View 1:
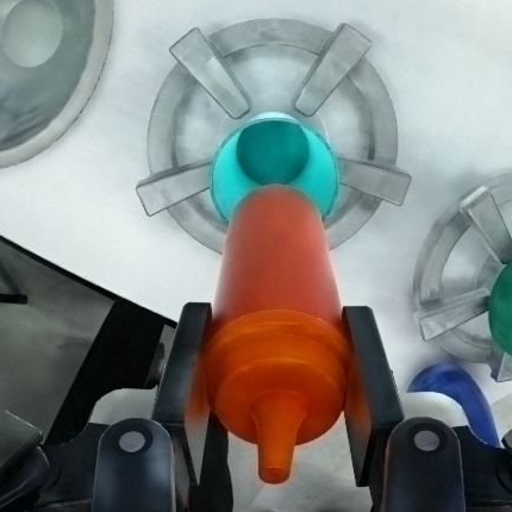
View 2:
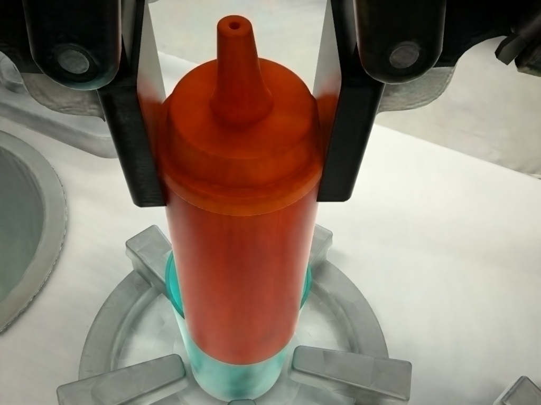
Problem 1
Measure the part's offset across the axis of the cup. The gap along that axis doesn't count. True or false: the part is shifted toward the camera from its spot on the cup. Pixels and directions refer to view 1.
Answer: False

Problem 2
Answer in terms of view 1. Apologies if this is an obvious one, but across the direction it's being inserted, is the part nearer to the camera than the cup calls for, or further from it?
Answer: further
